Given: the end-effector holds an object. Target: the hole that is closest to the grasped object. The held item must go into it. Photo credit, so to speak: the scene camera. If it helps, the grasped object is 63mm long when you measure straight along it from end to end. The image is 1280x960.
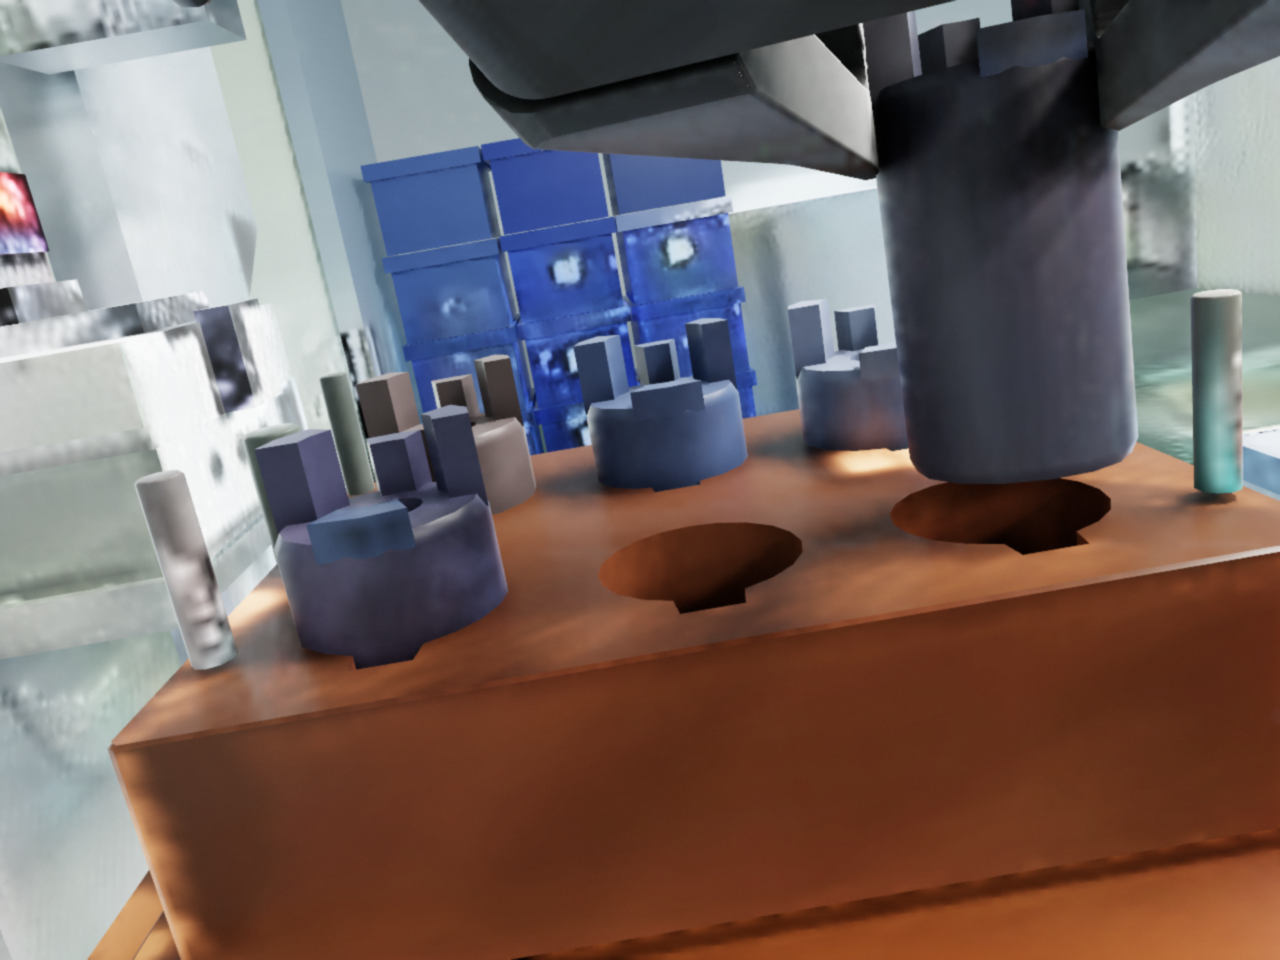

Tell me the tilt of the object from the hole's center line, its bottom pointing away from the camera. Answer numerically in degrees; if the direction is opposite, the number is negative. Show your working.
If it were straight, the object would be seen about 74° from end-on
It's seen about 76° from end-on
Its rear end leans 76 - 74 = 2° away from the camera, so its bottom points towards the camera
So: -2
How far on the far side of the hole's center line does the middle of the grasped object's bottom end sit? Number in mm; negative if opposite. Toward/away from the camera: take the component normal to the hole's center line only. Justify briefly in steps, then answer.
Bottom at (1020, 457), hole at (1005, 510)
Gap along the axis ≈ 6.6 mm
Pushed straight in, it lands at (1023, 501)
Its miss has a component of 7.6 px away from the camera
Scale that way ≈ 2.32 px/mm
Offset = 7.6 / 2.32 = 3.3 mm
So: 3.3
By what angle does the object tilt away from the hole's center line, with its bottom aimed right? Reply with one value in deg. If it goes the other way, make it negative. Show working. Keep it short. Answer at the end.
Bottom at (1020, 457)
50 mm back along its center line: (984, 81)
If it were straight, that would be at (994, 78)
The difference has a component of 10.5 px left
At about 8.47 px/mm, that's 10.5 / 8.47 = 1.2 mm
Its rear end leans asin(1.2 / 50) = 1° that way, so its bottom points right
So: 1
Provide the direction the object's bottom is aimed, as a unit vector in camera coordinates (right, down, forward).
[0.18, 0.96, 0.22]
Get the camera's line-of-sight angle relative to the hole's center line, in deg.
71°
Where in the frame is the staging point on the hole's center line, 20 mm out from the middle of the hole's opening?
(995, 369)
